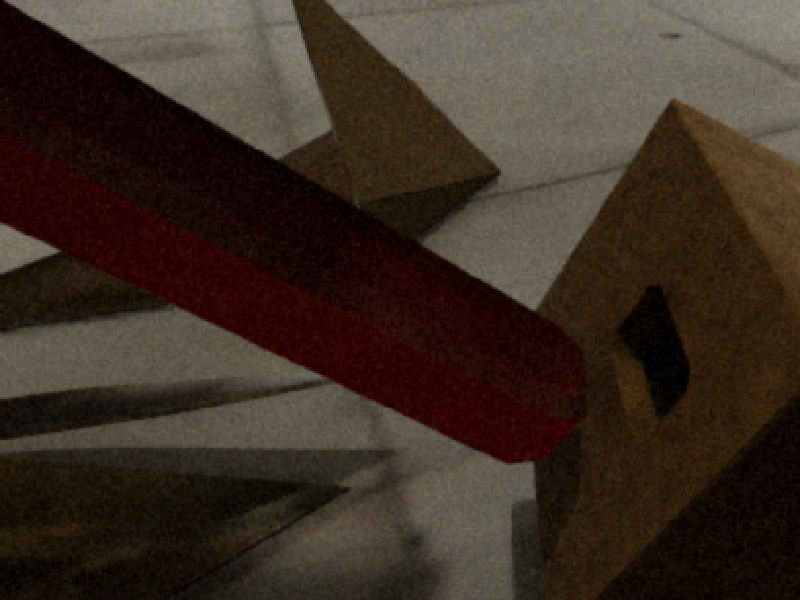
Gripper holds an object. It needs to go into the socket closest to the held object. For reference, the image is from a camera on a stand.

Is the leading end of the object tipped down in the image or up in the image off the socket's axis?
down

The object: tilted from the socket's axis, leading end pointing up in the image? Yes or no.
no

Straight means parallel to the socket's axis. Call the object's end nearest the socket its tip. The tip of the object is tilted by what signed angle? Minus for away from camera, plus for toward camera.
+3°

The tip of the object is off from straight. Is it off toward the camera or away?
toward

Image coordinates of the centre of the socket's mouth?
(646, 359)

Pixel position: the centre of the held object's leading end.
(566, 409)

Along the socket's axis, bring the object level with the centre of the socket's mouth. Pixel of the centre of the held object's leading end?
(598, 417)

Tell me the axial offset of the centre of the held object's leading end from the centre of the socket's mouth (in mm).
5.6 mm

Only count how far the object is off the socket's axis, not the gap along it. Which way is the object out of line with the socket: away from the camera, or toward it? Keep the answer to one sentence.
It is out of line away from the camera.

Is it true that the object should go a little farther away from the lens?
No

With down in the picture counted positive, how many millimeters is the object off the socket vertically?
10.2 mm

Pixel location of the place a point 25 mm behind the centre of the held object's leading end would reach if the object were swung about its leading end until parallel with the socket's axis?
(403, 368)
